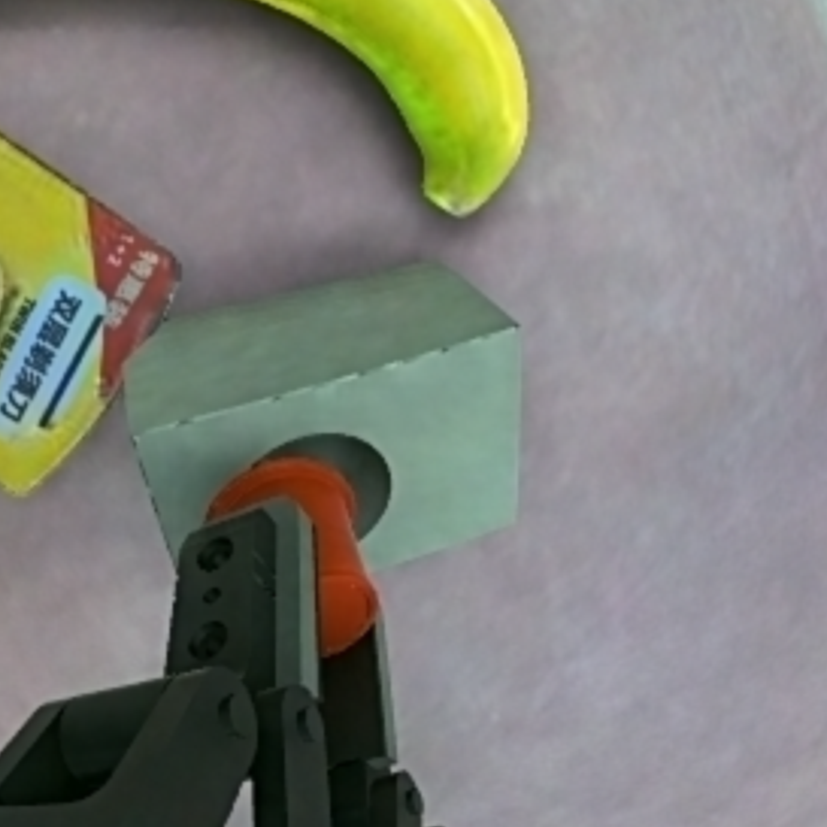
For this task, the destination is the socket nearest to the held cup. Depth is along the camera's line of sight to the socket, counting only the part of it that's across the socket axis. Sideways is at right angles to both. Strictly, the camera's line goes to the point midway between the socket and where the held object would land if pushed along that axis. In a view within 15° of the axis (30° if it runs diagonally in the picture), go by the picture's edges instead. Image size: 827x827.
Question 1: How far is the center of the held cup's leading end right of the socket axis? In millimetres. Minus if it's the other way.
-7.6
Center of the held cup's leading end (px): (279, 520)
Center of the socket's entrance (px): (312, 503)
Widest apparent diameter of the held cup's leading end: 155 px
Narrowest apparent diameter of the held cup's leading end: 113 px
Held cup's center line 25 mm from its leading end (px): (314, 606)
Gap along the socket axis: 3.4 mm
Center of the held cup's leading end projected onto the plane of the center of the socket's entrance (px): (275, 509)
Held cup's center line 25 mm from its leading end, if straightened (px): (310, 608)
